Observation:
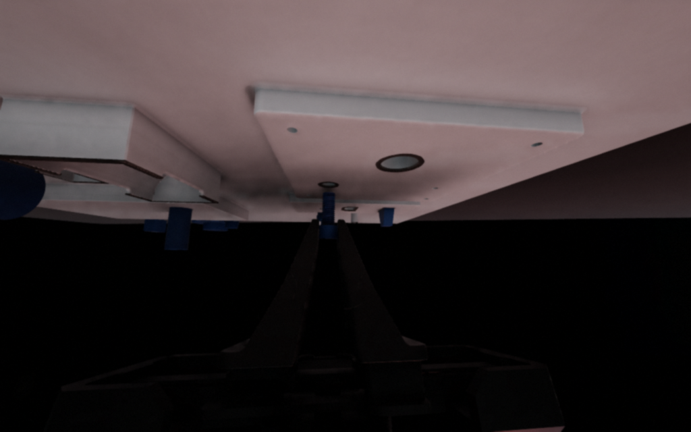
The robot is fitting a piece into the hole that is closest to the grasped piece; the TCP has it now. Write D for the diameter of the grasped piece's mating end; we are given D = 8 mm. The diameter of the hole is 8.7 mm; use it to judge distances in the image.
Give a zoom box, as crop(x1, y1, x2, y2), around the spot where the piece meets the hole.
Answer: crop(290, 150, 390, 250)
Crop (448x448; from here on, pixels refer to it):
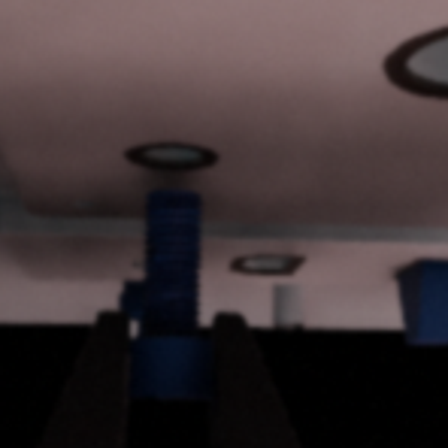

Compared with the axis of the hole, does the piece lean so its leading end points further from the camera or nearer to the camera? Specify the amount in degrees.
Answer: Nearer, 2°

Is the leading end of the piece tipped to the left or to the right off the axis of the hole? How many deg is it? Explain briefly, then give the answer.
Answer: Leading end at x=174, y=196
20 mm back along its center line: x=170, y=338
If it were straight, that would be at x=171, y=338
The difference has a component of 0.9 px to the left
At about 7.3 px/mm, that's 0.9 / 7.3 = 0.1 mm
Its tail end leans asin(0.1 / 20) = 0° that way
=> 0°
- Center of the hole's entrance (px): x=172, y=157
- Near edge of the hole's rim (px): x=172, y=147
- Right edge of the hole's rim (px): x=204, y=158
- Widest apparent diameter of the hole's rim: 63 px
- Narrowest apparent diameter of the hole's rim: 18 px
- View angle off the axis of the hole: 73°
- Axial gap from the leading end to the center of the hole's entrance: 4.7 mm
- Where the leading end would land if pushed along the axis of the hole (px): x=174, y=163
